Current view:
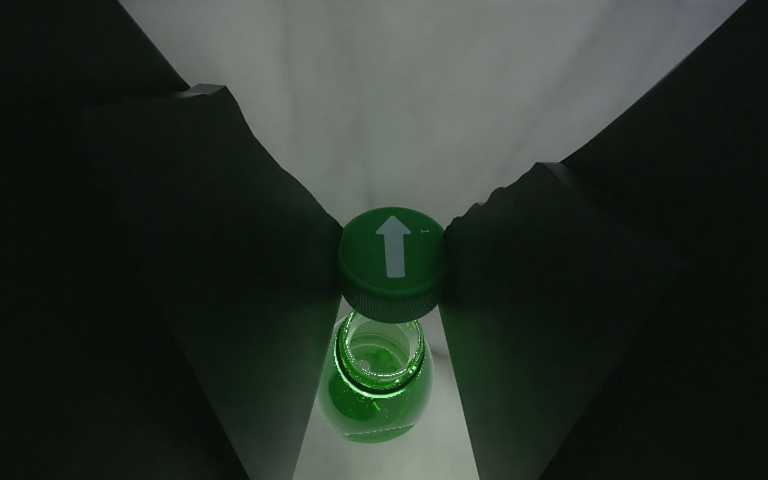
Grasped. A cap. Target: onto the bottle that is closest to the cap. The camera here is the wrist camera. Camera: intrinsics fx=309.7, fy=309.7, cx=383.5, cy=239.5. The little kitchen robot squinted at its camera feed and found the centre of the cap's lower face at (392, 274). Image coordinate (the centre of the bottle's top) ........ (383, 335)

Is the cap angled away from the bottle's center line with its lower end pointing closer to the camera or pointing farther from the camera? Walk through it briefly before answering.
Lower end at (392, 274)
10 mm back along its center line: (393, 251)
If it were straight, that would be at (396, 256)
The difference has a component of 4.9 px farther from the camera
At about 3.46 px/mm, that's 4.9 / 3.46 = 1.4 mm
Its upper end leans asin(1.4 / 10) = 8° that way, so its lower end points closer to the camera
So: closer

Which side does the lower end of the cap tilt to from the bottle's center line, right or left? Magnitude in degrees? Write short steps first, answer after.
Lower end at (392, 274)
10 mm back along its center line: (393, 251)
If it were straight, that would be at (396, 256)
The difference has a component of 4.3 px left
At about 3.98 px/mm, that's 4.3 / 3.98 = 1.1 mm
Its upper end leans asin(1.1 / 10) = 6° that way, so its lower end points right
So: 6 degrees right

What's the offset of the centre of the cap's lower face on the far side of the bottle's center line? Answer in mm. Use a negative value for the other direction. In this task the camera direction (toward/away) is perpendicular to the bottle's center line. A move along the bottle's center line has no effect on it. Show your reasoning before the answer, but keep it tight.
Lower end at (392, 274), bottle at (383, 335)
Gap along the axis ≈ 19.1 mm
Pushed straight on, it lands at (386, 298)
Its miss has a component of 36.0 px farther from the camera
Scale that way ≈ 3.06 px/mm
Offset = 36.0 / 3.06 = 11.8 mm
So: 11.8
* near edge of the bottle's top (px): (372, 377)
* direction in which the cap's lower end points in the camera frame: [-0.01, 0.66, 0.75]
